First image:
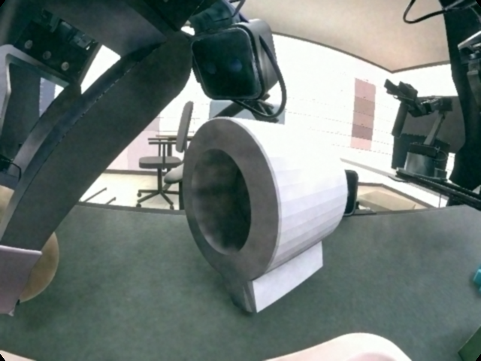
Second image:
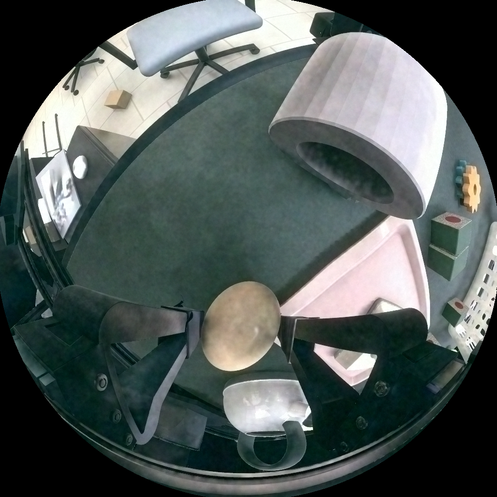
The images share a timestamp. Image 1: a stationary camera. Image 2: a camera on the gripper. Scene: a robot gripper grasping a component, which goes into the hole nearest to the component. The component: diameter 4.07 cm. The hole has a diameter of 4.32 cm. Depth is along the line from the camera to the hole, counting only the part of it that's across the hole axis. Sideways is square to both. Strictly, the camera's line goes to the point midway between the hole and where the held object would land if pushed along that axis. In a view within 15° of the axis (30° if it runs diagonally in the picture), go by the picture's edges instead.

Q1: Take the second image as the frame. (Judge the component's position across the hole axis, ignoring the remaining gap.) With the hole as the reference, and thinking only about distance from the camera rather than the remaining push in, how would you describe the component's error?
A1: Further from the camera than the target

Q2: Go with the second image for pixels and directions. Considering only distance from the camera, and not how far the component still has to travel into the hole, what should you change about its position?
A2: Move it closer to the camera

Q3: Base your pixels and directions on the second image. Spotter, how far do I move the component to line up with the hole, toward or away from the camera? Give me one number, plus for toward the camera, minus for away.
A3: +9.0 mm

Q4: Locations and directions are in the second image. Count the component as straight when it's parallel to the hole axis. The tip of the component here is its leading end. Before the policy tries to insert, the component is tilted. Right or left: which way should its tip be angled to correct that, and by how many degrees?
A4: Right, 5 degrees

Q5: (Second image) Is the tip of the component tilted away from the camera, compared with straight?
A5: Yes

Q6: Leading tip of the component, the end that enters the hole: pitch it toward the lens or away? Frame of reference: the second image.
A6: Toward the lens

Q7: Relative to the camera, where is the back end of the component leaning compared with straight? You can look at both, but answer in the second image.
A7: Toward the camera

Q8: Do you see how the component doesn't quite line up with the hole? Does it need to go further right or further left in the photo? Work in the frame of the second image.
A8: It needs to go further right.

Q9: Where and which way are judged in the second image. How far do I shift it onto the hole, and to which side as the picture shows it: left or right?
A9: 7.3 mm to the right

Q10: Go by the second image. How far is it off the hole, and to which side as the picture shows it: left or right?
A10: 7.3 mm to the left
